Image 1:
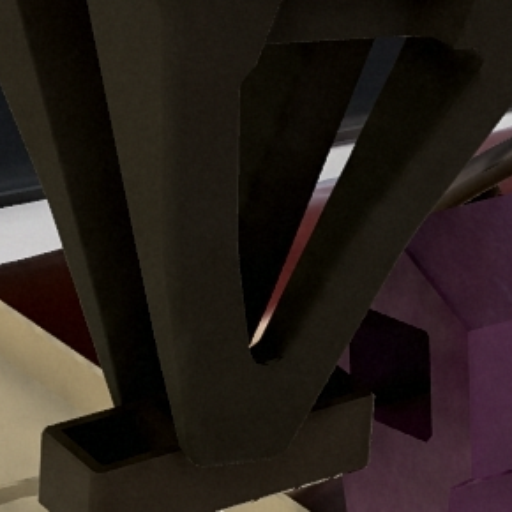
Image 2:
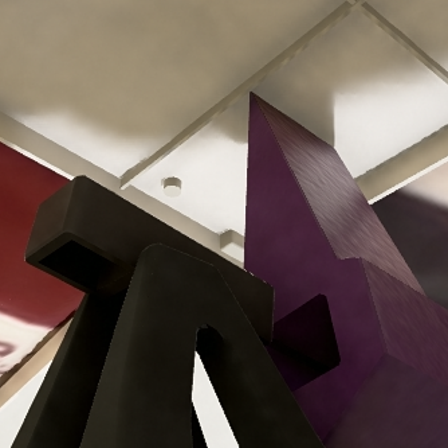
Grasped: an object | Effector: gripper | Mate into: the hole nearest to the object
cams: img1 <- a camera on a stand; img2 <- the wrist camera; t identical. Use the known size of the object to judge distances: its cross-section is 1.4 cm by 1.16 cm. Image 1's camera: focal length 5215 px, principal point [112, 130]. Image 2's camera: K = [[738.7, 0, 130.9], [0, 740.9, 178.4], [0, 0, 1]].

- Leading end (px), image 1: [345, 408]
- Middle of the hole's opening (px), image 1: [389, 371]
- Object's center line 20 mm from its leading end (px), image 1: [219, 445]
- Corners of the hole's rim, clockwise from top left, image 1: [347, 299], [429, 332], [432, 445], [351, 410]
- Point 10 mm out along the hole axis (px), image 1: [328, 388]
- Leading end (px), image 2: [249, 324]
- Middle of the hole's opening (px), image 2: [295, 348]
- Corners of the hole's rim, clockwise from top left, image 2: [256, 335], [324, 290], [341, 363], [266, 407]
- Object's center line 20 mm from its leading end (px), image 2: [165, 278]
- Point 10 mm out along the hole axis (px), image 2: [256, 328]
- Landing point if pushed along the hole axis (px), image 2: [284, 342]
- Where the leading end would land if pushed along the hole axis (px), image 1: [401, 393]
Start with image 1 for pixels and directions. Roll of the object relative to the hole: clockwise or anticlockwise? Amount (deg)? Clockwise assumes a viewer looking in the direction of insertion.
12° clockwise
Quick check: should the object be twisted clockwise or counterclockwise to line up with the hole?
counterclockwise
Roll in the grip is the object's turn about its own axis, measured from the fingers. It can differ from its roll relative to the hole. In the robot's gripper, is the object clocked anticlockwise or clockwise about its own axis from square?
Clockwise
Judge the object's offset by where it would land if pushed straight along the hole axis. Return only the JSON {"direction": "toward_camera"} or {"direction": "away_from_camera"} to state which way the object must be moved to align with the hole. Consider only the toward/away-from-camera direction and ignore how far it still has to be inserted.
{"direction": "away_from_camera"}
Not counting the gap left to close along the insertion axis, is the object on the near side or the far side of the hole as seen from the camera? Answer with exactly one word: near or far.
near
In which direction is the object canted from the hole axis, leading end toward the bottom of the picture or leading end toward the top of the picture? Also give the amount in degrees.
1° up
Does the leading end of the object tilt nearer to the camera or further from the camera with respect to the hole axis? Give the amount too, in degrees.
1° nearer
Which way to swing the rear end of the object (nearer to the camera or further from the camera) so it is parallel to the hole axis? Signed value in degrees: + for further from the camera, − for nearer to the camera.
-1
